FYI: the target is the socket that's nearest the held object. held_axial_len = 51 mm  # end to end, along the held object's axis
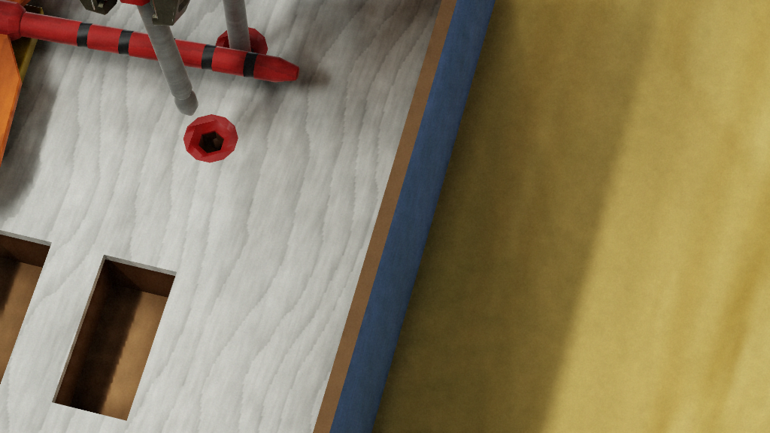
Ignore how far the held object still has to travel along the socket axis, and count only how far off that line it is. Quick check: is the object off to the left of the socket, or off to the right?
It's off to the left.
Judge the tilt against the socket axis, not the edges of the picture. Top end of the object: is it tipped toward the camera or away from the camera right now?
away
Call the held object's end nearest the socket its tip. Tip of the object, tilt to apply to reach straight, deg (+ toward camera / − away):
-5°
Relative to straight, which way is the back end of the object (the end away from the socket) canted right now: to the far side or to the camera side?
Far side
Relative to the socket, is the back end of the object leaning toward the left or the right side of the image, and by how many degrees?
Toward the left side, 6 degrees
